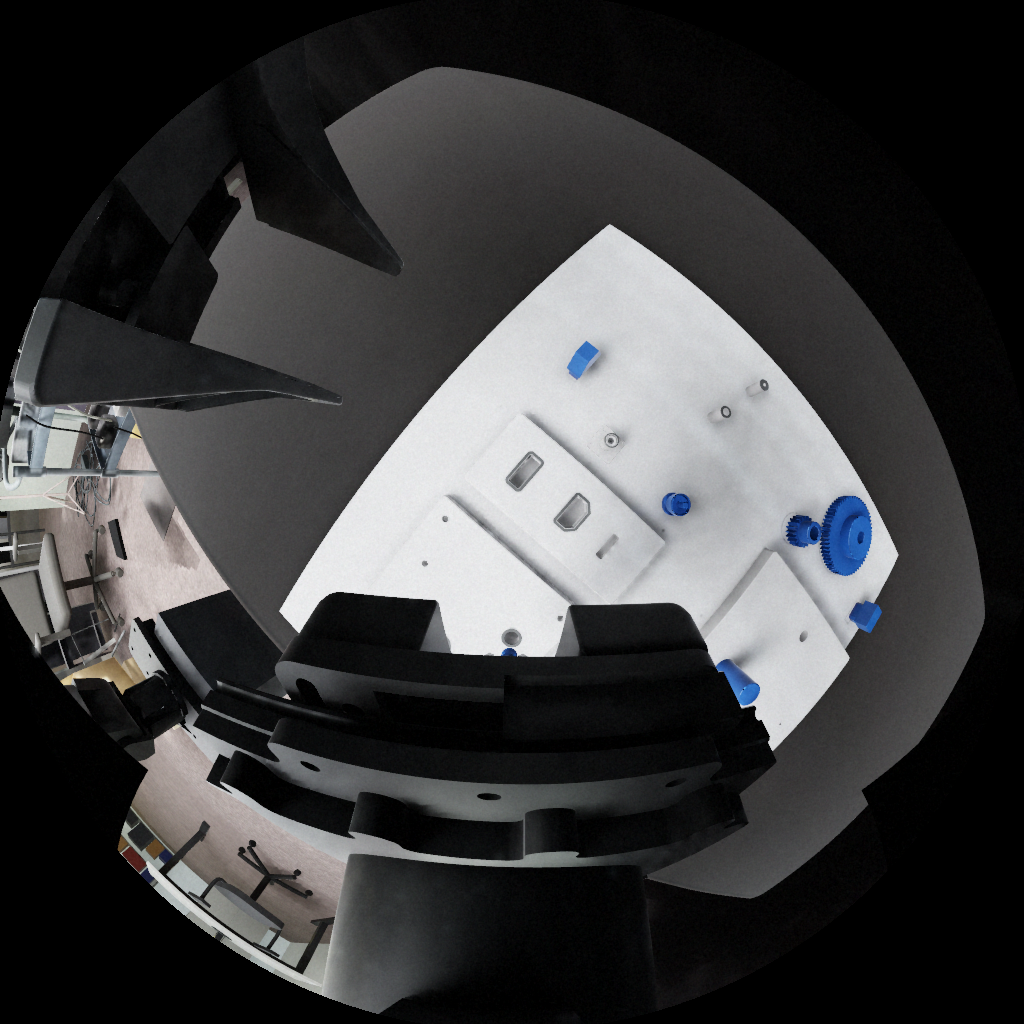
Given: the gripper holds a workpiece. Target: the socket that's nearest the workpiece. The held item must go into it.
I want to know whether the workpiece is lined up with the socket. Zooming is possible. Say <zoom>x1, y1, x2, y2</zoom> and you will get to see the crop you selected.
<zoom>450, 560, 550, 660</zoom>
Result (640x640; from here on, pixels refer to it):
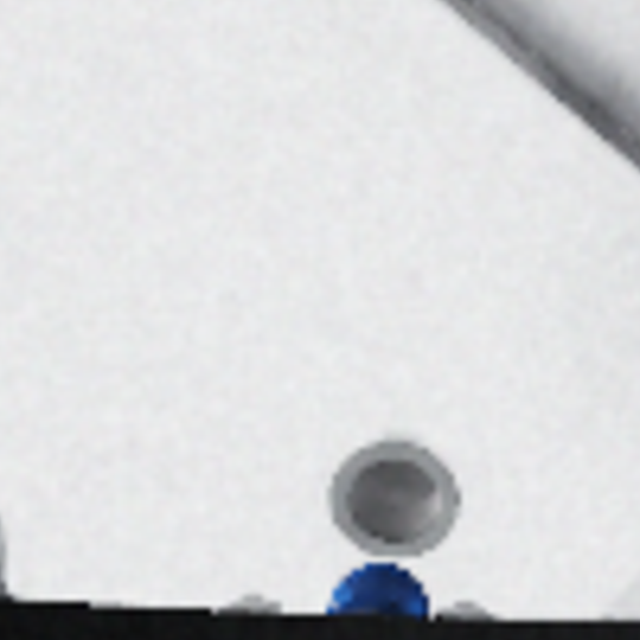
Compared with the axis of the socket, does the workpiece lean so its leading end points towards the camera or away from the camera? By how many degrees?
Can't tell exactly from this view: somewhere between 32° towards and 13° away. I'd look again from closer, or from another side.
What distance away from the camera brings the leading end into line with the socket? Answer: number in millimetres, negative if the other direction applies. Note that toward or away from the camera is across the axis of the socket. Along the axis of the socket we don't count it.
+5.1
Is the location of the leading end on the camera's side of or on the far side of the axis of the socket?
Camera's side
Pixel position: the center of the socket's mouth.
[394, 500]
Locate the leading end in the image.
[380, 607]
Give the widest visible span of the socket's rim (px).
93 px
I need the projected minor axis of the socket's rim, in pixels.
83 px
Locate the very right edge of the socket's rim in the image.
[440, 508]
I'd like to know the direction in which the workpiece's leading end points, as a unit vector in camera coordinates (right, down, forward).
[0.06, 0.09, 0.99]
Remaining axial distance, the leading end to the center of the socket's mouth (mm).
34.0 mm
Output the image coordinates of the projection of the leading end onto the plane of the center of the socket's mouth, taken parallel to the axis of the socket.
[405, 453]
